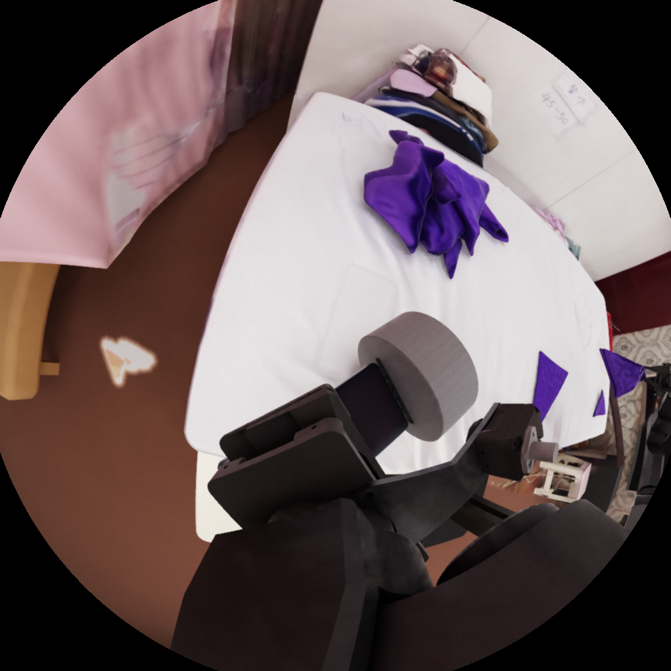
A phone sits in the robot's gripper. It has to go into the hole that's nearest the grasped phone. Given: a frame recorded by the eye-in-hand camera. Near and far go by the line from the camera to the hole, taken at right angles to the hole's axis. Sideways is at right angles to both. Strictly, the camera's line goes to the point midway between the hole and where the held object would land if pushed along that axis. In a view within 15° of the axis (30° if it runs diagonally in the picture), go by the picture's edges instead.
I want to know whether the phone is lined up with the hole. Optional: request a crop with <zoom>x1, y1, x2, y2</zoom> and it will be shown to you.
<zoom>320, 310, 460, 450</zoom>
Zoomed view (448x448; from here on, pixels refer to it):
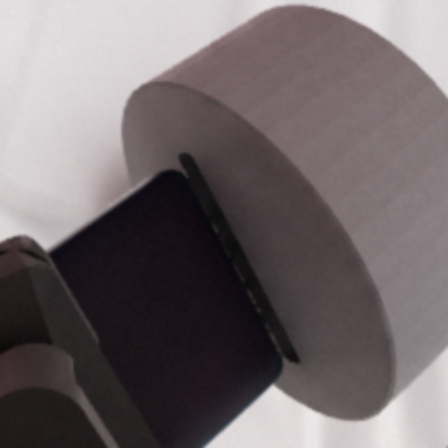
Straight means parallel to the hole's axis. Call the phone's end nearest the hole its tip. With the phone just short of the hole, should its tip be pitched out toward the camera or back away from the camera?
Out toward the camera
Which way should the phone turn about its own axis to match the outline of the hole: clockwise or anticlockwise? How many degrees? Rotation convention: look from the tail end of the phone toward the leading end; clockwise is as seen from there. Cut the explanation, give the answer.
Anticlockwise, 1°
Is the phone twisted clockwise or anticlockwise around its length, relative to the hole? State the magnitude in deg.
Clockwise, 1°
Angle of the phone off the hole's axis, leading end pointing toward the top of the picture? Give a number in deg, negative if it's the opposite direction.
3
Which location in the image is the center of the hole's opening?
(242, 263)
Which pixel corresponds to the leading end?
(231, 270)
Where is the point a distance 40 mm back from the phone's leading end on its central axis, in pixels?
(127, 356)
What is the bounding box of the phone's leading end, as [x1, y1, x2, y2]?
[168, 166, 288, 365]
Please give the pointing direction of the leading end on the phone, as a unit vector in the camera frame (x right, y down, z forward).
[0.77, -0.46, 0.44]
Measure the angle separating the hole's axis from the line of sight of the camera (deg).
68°
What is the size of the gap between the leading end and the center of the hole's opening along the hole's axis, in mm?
3.9 mm
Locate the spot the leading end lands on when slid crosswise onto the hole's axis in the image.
(231, 270)
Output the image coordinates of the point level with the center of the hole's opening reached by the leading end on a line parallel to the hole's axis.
(241, 263)
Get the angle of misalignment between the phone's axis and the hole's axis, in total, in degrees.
8°
